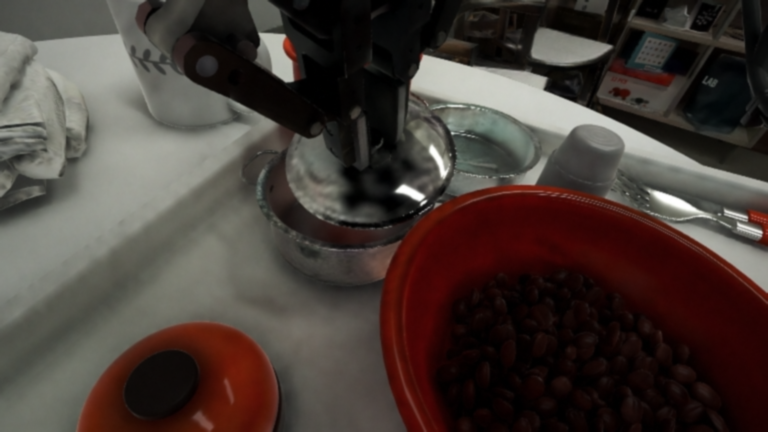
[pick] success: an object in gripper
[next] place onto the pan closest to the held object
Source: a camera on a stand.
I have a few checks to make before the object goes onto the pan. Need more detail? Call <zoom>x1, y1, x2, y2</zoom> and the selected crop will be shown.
<zoom>150, 0, 500, 350</zoom>
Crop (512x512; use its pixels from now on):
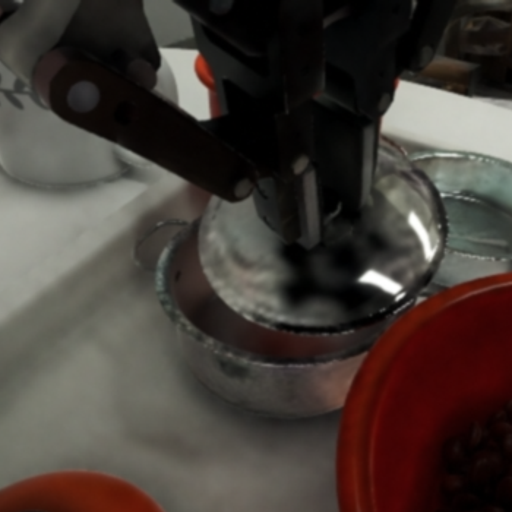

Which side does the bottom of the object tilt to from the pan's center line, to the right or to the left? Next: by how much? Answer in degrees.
Right, 9°

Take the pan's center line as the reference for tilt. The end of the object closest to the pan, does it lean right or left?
It leans right.

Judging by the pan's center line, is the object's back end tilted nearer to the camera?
Yes

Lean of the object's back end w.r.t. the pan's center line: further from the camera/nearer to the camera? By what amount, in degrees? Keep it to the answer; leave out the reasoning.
Nearer, 16°
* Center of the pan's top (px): (290, 268)
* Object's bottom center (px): (322, 226)
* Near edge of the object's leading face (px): (325, 336)
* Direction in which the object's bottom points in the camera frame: [0.06, 0.50, 0.87]
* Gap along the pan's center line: 18 mm
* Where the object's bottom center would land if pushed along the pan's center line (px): (319, 266)
